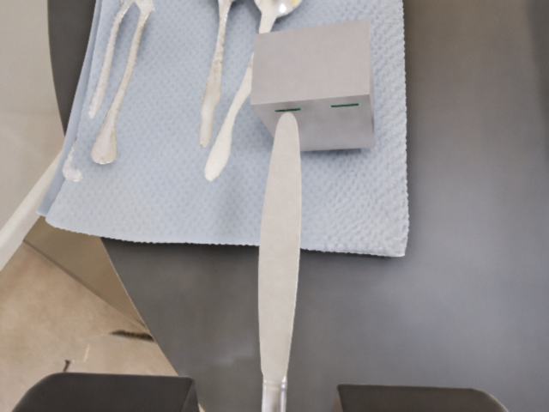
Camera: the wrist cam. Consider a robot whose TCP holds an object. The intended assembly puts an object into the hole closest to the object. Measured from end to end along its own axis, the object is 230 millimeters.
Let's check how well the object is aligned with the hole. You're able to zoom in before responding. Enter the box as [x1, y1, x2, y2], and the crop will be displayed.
[190, 60, 330, 200]
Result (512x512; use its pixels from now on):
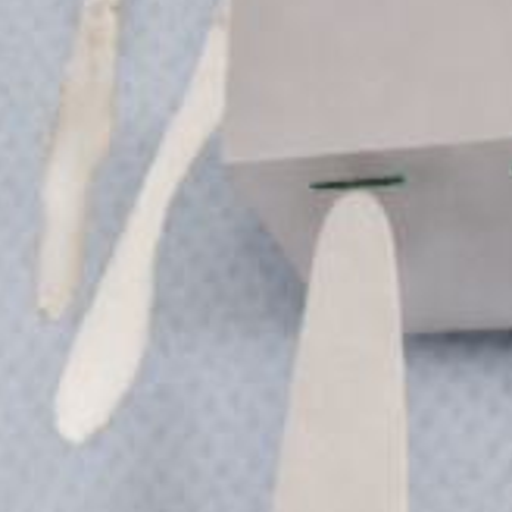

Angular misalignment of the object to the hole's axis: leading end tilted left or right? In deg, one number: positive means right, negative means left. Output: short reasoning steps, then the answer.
Leading end at (356, 191)
30 mm back along its center line: (346, 415)
If it were straight, that would be at (345, 417)
The difference has a component of 0.8 px right
At about 8.17 px/mm, that's 0.8 / 8.17 = 0.1 mm
Its back end leans asin(0.1 / 30) = 0° that way
Final answer: 0

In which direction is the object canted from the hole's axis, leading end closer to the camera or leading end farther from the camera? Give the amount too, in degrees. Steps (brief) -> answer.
If it were straight, the object would be seen about 64° from end-on
It's seen about 62° from end-on
Its back end leans 64 - 62 = 2° closer to the camera, so its leading end points farther from the camera
Final answer: Farther, 2 deg

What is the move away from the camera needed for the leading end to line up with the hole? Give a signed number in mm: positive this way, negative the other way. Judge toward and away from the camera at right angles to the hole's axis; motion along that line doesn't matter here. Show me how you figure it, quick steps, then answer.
Leading end at (356, 191), hole at (357, 183)
Gap along the axis ≈ 4.3 mm
Pushed straight in, it lands at (358, 160)
Its miss has a component of 23.5 px closer to the camera
Scale that way ≈ 3.63 px/mm
Offset = 23.5 / 3.63 = 6.5 mm
Final answer: +6.5
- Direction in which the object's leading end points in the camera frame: [0.05, -0.97, 0.25]
